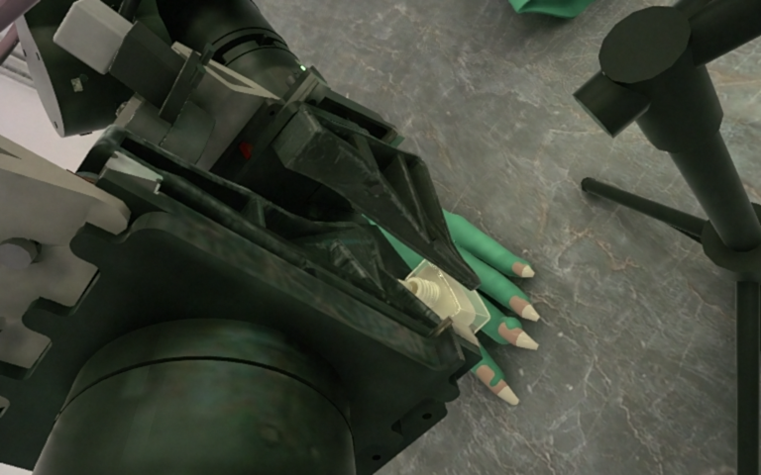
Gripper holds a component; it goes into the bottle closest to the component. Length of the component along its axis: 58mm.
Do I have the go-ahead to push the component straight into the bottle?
Yes. It's lined up and straight, so push it straight in.
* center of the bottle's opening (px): [412, 288]
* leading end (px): [410, 288]
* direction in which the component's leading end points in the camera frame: [0.67, 0.30, 0.68]
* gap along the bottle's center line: 1.3 mm
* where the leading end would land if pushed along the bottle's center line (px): [412, 288]
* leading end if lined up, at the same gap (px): [410, 287]
